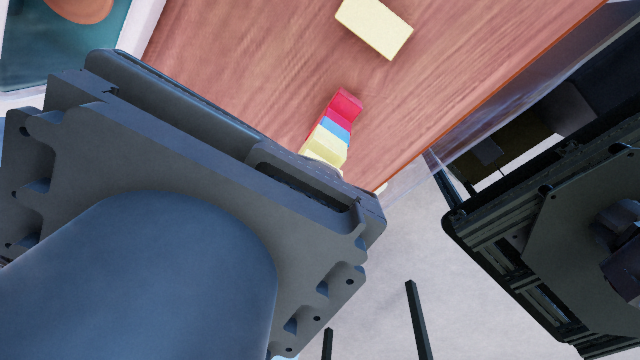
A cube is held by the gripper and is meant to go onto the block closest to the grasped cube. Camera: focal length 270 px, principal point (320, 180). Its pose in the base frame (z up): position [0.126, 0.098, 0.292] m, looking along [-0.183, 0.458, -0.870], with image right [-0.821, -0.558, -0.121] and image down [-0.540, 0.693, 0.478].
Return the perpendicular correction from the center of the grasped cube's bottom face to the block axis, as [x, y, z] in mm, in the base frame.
[1.4, -4.4, 0.0]
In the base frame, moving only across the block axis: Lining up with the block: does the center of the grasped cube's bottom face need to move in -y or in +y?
-y
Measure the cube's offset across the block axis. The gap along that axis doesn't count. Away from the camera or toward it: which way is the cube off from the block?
away
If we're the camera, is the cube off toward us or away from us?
away from us
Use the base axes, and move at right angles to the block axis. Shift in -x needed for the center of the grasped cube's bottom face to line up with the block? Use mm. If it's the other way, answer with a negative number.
-1.4
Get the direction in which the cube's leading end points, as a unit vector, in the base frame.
[-0.04, 0.10, -0.99]
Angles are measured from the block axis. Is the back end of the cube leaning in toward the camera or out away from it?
toward
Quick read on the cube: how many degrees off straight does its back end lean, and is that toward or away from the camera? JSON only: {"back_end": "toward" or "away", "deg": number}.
{"back_end": "toward", "deg": 6}
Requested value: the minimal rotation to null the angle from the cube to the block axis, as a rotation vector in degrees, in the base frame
[-6, -2, 0]
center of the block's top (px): (317, 164)
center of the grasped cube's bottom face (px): (314, 176)
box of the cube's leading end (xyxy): [285, 147, 343, 202]
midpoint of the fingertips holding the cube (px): (315, 186)
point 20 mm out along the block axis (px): (314, 177)
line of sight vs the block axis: 26 degrees
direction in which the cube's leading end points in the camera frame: [0.10, -0.38, 0.92]
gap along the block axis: 10.6 mm
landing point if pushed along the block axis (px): (316, 169)
